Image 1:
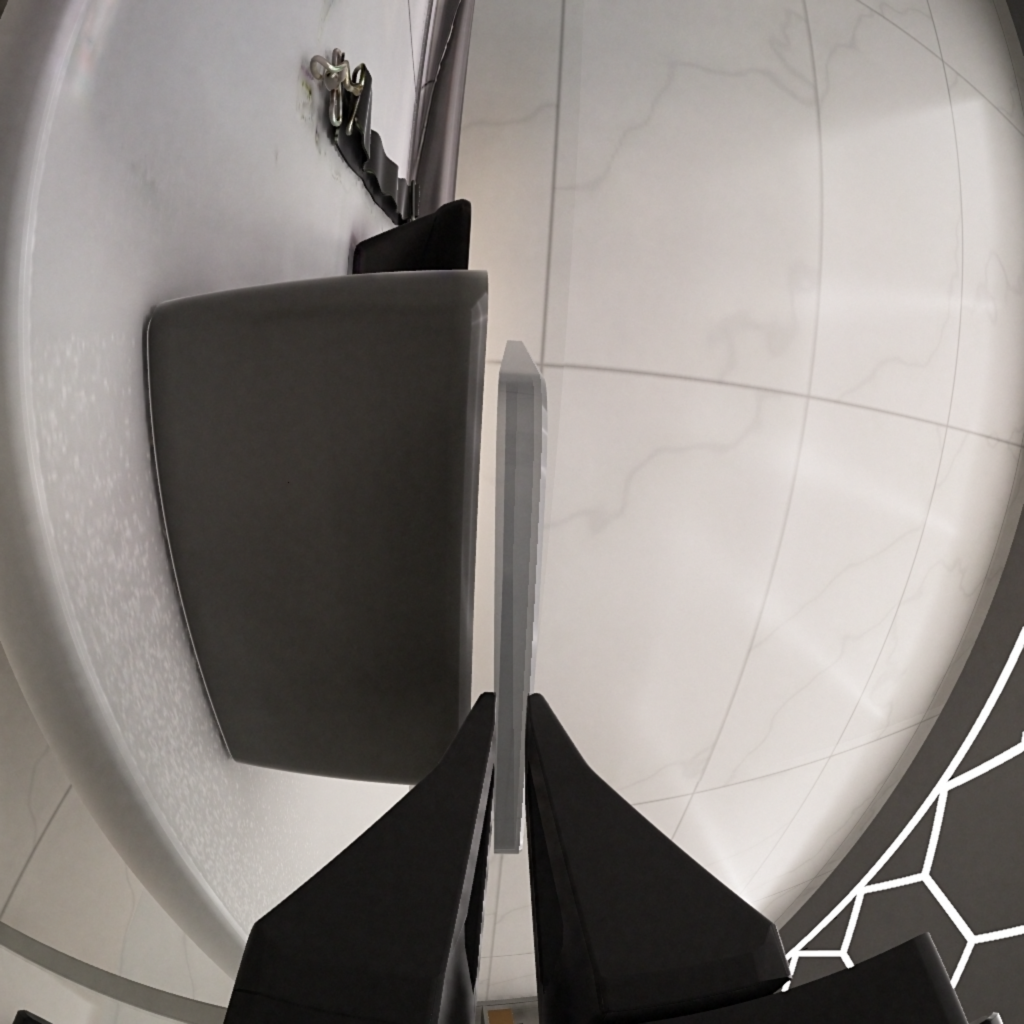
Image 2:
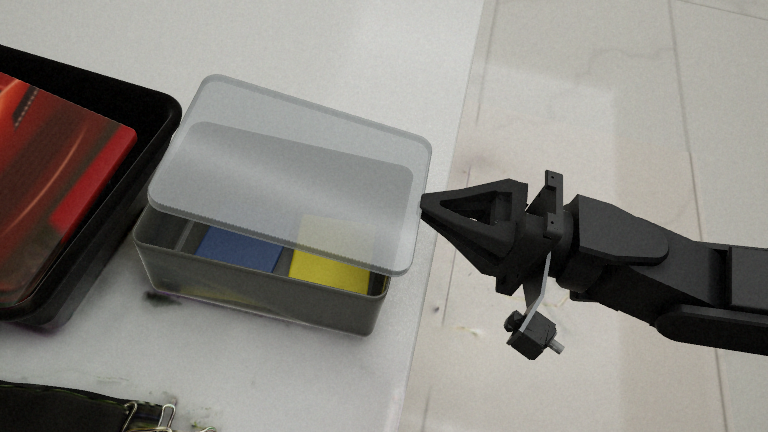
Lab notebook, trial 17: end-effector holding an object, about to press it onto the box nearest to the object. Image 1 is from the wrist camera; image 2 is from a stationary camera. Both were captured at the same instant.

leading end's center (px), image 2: [301, 172]
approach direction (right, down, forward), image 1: [-0.99, -0.01, -0.15]
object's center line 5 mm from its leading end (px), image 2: [302, 168]
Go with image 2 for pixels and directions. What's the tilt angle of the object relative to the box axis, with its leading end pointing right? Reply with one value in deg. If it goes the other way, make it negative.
-7
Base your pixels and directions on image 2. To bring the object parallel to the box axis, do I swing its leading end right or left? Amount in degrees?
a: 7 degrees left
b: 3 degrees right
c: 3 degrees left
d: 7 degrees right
d
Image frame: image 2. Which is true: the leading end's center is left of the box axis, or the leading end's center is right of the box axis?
right
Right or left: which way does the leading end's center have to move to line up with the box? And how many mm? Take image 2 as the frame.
left, 15 mm
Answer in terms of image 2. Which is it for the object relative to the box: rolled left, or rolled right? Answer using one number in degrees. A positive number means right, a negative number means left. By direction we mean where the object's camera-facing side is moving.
1
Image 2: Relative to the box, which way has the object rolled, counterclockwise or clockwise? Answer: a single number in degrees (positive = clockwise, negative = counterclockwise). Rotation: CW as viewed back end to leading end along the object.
-1
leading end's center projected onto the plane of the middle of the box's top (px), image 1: [457, 533]
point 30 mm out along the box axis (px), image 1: [532, 477]
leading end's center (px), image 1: [501, 533]
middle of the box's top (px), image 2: [282, 202]
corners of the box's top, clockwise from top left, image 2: [194, 118], [416, 168], [386, 302], [125, 241]
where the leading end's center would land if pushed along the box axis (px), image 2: [300, 186]
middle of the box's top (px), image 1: [457, 476]
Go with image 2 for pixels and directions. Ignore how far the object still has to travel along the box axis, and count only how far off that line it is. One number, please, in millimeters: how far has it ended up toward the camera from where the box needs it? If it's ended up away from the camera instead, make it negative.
-17 mm
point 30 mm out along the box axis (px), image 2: [281, 177]
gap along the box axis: 17 mm
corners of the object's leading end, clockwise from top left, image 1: [507, 339], [502, 571], [493, 869], [496, 380]
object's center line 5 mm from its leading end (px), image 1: [514, 533]
